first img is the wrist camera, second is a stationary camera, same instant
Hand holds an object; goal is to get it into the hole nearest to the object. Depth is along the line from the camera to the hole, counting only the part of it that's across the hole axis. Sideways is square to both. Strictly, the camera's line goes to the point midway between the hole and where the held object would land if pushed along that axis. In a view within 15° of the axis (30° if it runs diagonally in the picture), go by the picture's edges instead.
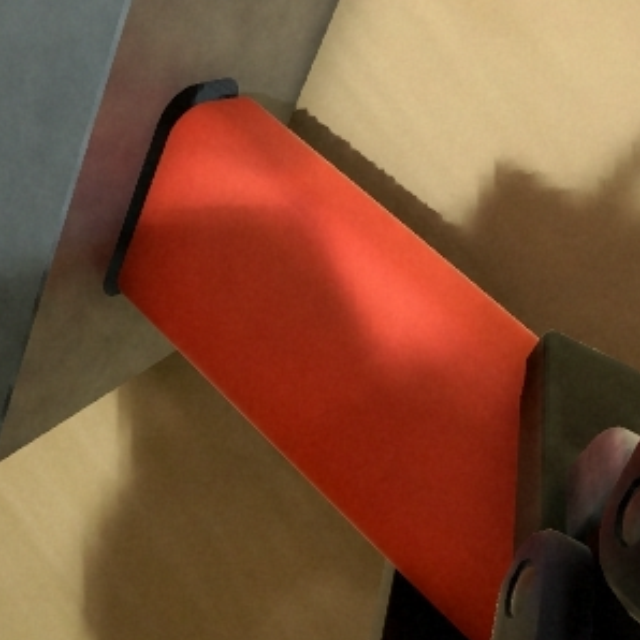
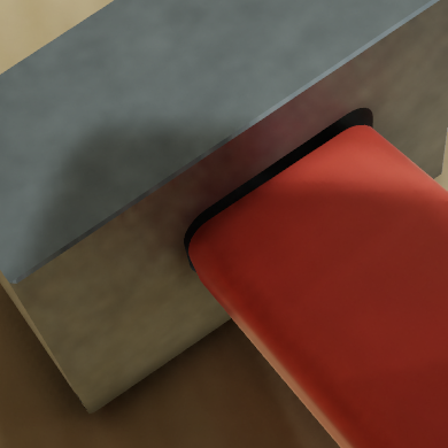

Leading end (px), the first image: [185, 197]
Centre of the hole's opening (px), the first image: [171, 189]
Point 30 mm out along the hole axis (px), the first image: [302, 281]
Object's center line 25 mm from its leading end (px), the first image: [279, 283]
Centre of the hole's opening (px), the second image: [280, 192]
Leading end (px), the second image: [285, 206]
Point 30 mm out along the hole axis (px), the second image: [389, 301]
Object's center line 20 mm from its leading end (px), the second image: [350, 272]
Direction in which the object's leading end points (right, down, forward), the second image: [-0.40, -0.58, 0.71]
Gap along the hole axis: 2 mm
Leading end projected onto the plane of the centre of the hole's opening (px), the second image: [278, 199]
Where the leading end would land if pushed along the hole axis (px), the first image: [176, 191]

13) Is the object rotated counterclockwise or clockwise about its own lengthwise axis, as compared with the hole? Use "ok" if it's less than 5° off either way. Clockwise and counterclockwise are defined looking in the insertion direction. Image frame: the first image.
ok

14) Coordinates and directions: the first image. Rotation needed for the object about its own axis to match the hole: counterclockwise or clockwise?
Clockwise

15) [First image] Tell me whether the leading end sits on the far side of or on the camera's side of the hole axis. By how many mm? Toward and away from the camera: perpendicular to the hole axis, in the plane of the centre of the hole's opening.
2 mm to the far side

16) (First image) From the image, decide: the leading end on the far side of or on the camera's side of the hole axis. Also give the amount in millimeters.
2 mm to the far side

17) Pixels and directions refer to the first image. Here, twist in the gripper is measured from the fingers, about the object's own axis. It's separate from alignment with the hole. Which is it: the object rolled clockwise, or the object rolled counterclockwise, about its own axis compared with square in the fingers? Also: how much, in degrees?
1.1° counterclockwise

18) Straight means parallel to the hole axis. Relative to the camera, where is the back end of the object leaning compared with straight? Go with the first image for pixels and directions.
Toward the camera

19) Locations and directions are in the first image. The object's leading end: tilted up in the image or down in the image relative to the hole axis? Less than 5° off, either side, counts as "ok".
Up

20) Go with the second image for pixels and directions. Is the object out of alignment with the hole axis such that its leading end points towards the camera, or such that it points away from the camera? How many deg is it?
8.6° away
